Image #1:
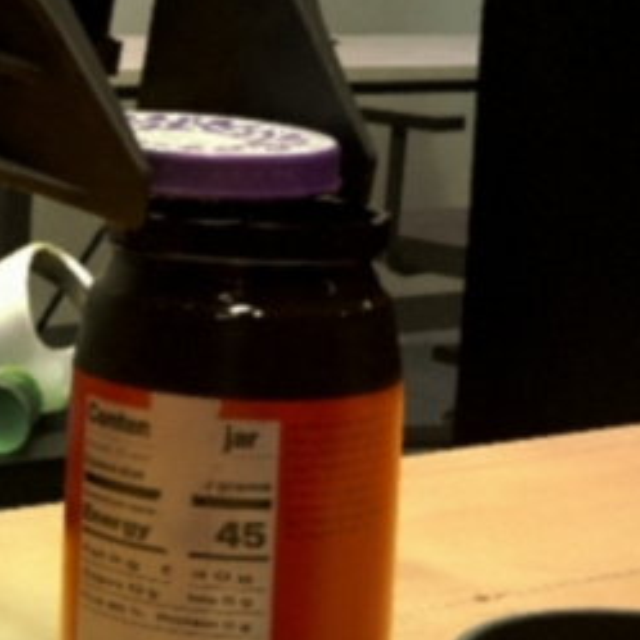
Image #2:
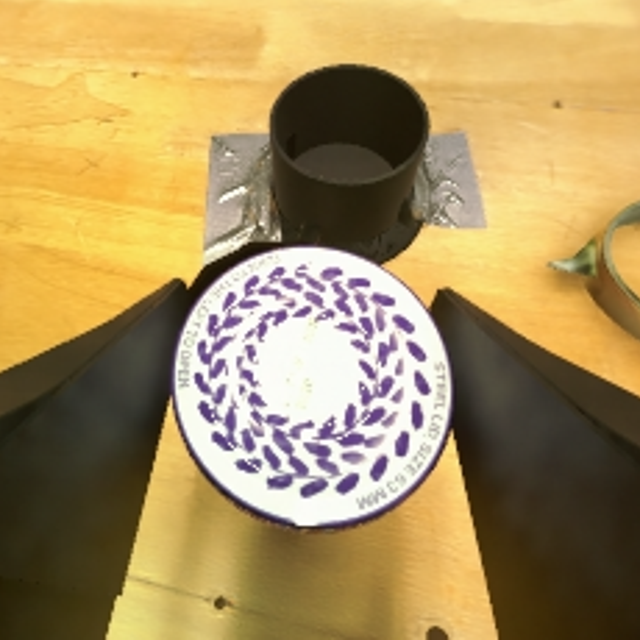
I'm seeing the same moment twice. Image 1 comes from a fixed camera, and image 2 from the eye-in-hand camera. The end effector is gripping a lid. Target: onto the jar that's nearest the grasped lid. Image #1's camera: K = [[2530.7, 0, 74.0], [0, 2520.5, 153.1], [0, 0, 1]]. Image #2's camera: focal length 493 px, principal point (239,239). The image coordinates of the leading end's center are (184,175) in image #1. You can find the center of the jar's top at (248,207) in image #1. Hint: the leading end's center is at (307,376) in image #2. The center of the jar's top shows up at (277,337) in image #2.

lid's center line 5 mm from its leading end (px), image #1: (186,152)
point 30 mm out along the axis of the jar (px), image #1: (255,67)
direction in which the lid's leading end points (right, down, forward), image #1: [-0.06, 0.99, 0.14]
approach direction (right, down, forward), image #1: [-0.04, 0.99, 0.11]
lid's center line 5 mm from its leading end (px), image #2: (307,371)
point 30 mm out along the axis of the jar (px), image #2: (272,296)
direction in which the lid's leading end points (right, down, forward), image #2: [0.10, 0.50, 0.86]
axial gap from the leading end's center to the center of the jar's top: 6.0 mm
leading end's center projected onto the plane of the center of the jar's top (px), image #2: (306,381)
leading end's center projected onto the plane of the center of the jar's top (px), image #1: (183,202)
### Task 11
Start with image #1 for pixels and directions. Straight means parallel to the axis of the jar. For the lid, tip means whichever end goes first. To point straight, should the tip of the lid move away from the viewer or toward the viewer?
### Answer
toward
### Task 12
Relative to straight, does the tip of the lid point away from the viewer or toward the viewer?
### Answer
away
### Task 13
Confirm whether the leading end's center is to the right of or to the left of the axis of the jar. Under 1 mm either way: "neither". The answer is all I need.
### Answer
left
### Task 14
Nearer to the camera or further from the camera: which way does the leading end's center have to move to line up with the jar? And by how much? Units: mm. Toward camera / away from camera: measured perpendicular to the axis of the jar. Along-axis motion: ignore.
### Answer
nearer, 2.0 mm
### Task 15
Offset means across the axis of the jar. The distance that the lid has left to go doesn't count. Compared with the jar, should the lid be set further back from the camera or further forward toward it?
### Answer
Further forward
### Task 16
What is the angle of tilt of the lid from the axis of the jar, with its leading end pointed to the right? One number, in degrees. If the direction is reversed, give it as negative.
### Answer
-1
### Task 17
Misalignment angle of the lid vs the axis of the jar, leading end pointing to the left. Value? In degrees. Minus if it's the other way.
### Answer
1
